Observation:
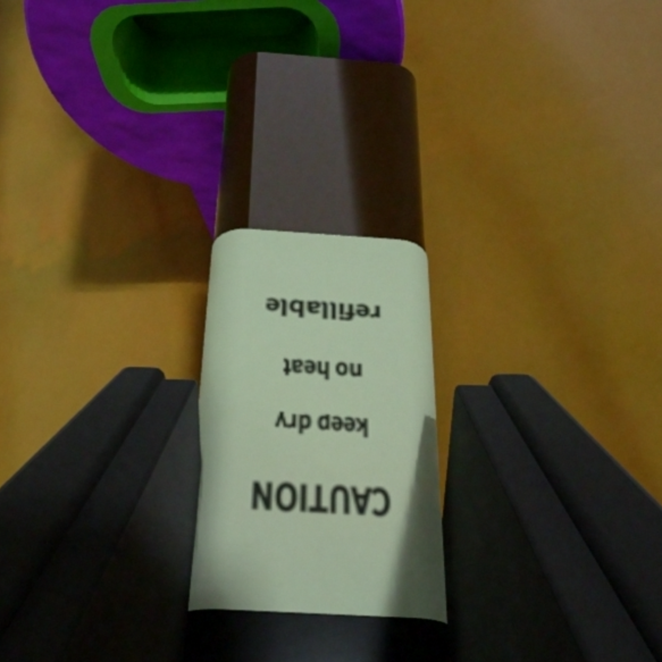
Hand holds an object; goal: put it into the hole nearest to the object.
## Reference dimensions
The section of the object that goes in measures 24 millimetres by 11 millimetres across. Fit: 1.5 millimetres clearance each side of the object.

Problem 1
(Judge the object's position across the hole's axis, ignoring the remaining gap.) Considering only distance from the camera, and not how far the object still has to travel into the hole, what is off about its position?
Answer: It is too close to the camera
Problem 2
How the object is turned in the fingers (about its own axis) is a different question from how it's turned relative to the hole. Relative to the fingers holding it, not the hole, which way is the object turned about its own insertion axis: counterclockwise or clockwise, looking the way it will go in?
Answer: Clockwise
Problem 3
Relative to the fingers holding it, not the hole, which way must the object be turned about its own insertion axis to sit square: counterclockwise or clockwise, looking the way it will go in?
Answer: Counterclockwise
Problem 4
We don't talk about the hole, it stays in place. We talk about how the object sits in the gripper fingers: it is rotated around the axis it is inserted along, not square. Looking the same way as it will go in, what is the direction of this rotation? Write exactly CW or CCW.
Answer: CW
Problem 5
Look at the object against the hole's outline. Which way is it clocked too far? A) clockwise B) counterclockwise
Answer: A
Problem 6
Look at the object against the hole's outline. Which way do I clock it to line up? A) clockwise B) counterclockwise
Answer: B
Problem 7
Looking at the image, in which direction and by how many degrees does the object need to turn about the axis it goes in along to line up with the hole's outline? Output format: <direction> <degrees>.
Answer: counterclockwise 8
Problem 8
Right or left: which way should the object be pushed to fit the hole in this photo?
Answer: It should be pushed to the left.
